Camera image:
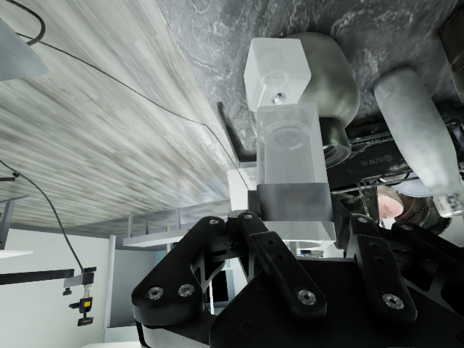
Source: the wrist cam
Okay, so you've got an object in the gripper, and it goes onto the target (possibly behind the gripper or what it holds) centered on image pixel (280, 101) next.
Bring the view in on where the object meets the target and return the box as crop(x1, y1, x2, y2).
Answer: crop(250, 70, 350, 170)
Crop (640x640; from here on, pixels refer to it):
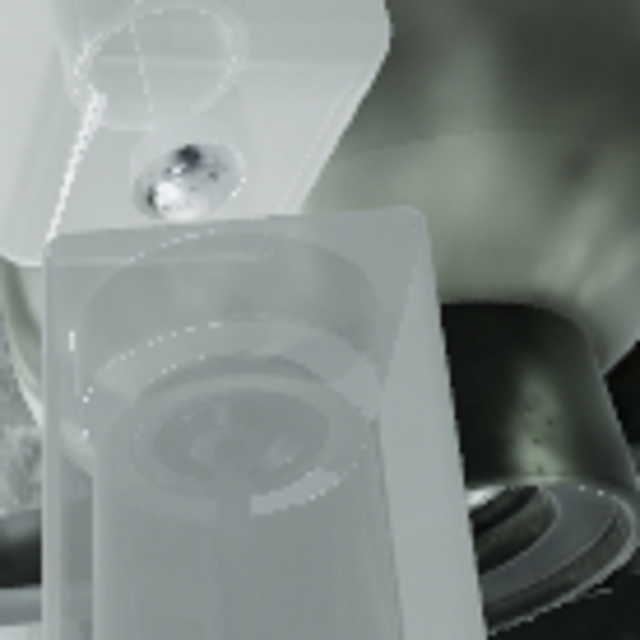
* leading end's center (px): (222, 334)
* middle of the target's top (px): (192, 199)
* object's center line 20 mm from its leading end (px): (230, 458)
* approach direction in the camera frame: [-0.12, -0.92, 0.37]
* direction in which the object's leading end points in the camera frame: [0.04, -0.91, 0.42]
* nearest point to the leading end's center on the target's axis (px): (224, 331)
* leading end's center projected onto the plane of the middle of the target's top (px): (190, 203)
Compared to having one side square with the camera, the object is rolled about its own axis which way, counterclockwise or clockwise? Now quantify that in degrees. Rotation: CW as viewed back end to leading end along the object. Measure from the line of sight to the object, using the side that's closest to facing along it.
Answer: 5° clockwise
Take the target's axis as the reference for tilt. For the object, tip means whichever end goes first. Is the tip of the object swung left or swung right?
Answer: It's swung right.
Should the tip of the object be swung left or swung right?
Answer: It should be swung left.
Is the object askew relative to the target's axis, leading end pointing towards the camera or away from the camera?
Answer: away
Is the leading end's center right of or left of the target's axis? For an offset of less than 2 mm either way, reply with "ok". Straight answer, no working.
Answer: ok
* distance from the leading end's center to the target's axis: 0.7 mm
